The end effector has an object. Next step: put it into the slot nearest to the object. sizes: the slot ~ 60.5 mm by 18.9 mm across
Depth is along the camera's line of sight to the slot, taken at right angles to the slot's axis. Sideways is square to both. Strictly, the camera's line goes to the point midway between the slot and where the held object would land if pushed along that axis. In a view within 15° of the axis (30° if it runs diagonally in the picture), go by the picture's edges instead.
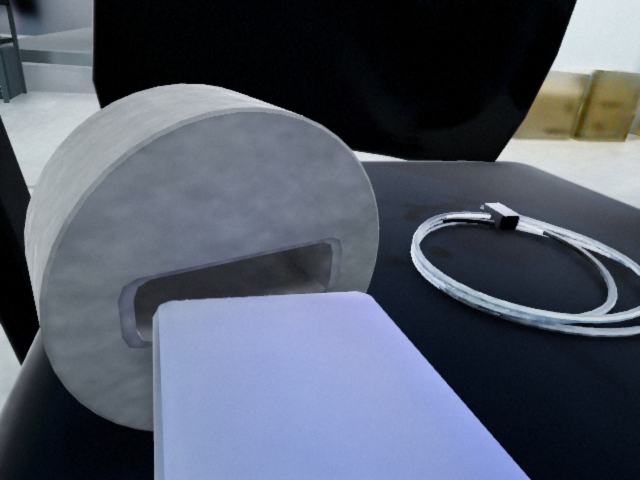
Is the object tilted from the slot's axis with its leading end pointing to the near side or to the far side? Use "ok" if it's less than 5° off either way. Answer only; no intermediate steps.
Far side

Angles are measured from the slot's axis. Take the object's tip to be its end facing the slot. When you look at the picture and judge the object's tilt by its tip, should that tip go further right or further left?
The tip should go further left.

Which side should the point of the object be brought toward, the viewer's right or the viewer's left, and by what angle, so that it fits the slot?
The viewer's left, 11°

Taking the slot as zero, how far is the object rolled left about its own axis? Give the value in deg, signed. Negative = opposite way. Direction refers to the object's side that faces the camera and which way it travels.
-4

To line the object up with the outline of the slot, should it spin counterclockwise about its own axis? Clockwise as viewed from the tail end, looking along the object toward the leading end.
Yes

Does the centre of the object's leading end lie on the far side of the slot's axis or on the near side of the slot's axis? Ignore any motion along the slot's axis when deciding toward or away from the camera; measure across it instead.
Far side

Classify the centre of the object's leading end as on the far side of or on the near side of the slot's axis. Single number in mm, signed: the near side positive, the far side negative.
-1.4
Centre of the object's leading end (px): x=267, y=315
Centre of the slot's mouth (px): x=245, y=288
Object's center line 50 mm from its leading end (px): x=334, y=471
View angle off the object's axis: 35°
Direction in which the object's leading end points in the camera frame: [-0.33, -0.38, 0.86]
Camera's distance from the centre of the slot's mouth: 13.1 cm
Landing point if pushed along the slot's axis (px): x=246, y=292
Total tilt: 15°
